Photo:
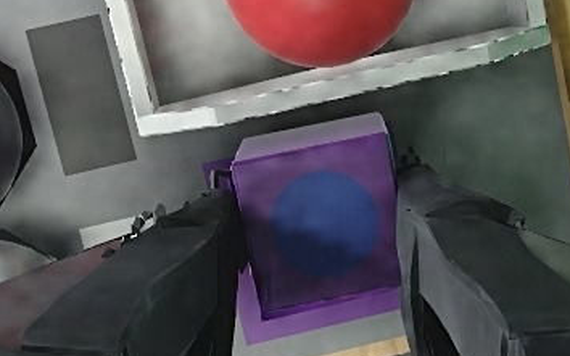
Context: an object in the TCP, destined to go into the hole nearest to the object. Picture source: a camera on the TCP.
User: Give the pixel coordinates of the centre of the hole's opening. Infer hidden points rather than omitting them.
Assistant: (317, 234)
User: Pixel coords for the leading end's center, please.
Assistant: (324, 193)
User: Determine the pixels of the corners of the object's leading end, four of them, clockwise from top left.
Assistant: (240, 138), (380, 110), (406, 246), (270, 273)
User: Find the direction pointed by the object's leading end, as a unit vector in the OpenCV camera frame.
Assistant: [-0.02, -0.22, 0.97]
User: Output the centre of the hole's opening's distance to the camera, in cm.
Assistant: 19.3 cm
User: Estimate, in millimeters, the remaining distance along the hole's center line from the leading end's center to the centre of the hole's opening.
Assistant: Can't tell exactly when looking along the axis: roughly 0 to 15 mm. A look from the side would help.
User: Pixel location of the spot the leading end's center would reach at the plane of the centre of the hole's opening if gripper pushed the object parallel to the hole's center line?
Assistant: (318, 182)
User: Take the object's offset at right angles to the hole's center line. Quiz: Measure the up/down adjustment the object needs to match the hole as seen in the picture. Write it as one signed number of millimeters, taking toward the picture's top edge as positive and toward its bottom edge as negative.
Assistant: -8.9 mm
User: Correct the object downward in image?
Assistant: Yes
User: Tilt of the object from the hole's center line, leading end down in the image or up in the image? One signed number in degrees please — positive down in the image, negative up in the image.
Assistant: -2
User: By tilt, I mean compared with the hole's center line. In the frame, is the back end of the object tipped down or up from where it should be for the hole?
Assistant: down
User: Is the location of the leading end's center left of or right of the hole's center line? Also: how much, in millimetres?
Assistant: right, 0.3 mm
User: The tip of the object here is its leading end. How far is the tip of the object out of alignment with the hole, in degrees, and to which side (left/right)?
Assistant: 5 degrees, right
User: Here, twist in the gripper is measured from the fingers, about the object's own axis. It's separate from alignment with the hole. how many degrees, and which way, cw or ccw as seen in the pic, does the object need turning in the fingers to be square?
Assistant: 10° cw
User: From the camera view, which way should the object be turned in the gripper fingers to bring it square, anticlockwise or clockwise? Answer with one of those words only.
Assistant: clockwise
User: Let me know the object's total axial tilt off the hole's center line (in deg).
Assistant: 5°
